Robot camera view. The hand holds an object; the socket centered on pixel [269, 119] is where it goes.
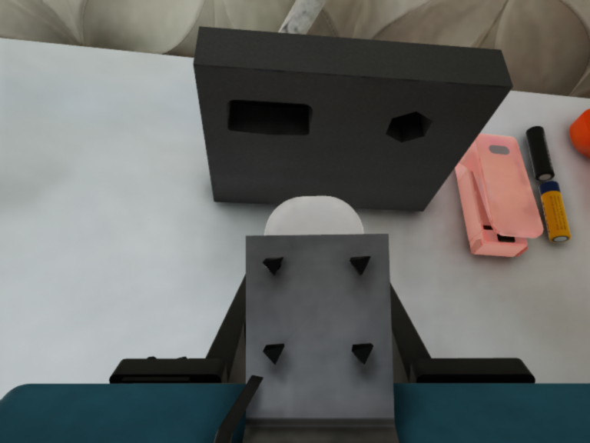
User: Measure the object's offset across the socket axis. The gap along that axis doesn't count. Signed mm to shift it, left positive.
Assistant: 21.5 mm

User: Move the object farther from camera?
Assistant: Yes

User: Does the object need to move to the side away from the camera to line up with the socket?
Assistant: Yes

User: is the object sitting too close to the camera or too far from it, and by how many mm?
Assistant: too close to the camera, 17.0 mm

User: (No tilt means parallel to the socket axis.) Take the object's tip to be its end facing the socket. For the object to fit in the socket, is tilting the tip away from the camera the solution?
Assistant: Yes

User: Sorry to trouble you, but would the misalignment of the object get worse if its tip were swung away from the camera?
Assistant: No
